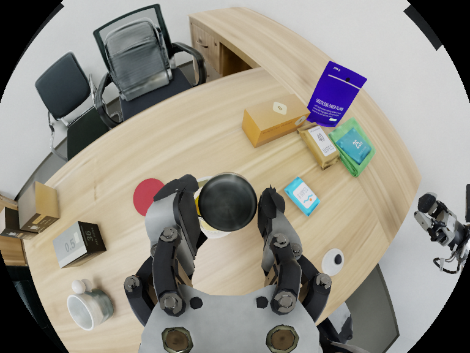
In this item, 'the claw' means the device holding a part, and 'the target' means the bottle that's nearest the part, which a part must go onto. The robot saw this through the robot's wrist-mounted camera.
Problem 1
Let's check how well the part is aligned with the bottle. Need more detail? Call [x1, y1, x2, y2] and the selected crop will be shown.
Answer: [160, 130, 310, 280]
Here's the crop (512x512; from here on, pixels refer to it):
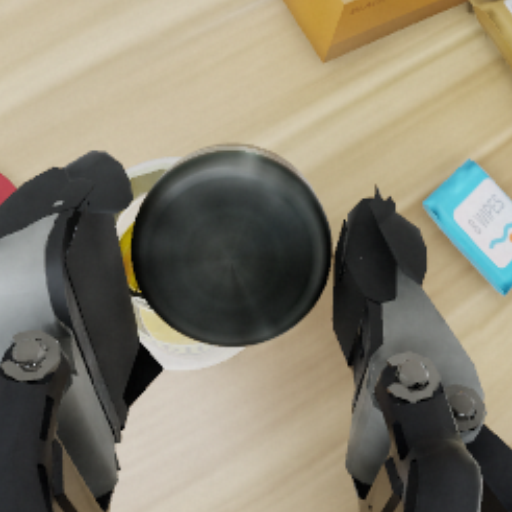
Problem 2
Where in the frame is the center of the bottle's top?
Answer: (165, 231)
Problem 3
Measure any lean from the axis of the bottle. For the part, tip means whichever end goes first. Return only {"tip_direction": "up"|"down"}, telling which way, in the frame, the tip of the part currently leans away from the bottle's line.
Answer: {"tip_direction": "up"}
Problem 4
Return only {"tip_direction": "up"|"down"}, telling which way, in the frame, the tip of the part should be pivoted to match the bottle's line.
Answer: {"tip_direction": "down"}
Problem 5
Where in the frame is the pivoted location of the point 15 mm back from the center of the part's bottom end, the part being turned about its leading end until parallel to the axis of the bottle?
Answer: (234, 219)
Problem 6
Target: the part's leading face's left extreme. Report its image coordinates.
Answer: (142, 231)
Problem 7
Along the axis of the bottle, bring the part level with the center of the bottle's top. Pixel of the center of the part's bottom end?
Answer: (231, 242)
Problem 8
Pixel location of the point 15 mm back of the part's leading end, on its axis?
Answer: (231, 252)
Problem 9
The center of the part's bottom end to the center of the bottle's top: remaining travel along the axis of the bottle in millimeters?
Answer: Hard to tell when looking along the axis: about 7 to 23 mm. A side view would help.
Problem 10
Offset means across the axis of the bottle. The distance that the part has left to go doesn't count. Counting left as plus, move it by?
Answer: 17 mm
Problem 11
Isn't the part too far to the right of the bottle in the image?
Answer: Yes
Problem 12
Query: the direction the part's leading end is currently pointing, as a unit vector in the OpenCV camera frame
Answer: [-0.01, -0.12, 0.99]
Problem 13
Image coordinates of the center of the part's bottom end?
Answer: (233, 234)
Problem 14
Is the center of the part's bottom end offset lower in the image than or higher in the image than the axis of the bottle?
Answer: Lower
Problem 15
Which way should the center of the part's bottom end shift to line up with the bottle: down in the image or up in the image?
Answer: Up
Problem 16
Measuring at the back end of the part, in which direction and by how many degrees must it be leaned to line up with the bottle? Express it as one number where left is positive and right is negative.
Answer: -2°
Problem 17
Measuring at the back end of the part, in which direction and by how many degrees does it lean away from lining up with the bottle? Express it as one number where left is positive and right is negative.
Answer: +2°
